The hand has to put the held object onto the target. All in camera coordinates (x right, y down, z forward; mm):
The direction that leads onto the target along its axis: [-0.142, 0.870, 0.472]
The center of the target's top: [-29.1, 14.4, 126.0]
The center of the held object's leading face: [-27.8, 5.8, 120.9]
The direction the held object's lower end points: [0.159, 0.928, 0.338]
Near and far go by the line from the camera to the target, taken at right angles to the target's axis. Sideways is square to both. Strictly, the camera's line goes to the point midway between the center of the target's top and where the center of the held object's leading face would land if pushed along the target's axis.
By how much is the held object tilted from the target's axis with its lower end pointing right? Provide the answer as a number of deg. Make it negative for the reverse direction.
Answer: 15
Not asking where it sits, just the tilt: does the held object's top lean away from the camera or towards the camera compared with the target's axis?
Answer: away
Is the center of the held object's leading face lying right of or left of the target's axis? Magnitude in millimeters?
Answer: left, 0.2 mm
